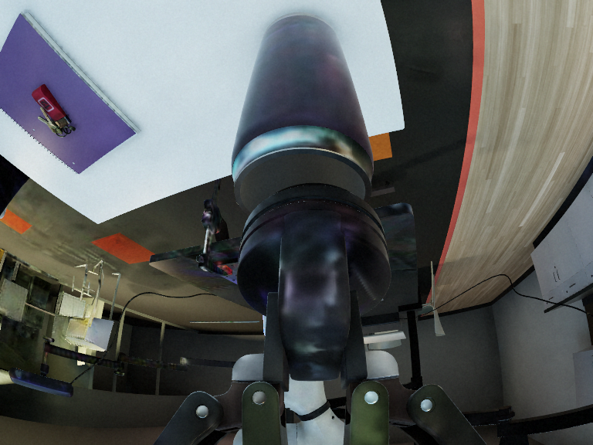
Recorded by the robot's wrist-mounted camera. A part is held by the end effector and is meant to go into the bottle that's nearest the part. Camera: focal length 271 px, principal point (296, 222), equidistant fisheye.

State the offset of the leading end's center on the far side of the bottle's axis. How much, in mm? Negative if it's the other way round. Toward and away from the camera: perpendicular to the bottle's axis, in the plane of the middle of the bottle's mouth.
13

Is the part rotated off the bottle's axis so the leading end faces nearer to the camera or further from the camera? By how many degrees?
21° further
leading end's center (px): (313, 235)
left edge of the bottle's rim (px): (241, 199)
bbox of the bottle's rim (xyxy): [240, 153, 365, 228]
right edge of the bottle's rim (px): (364, 196)
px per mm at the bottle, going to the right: 1.8
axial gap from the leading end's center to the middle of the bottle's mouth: 17 mm
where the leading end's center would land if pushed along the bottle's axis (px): (312, 210)
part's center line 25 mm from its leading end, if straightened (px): (314, 277)
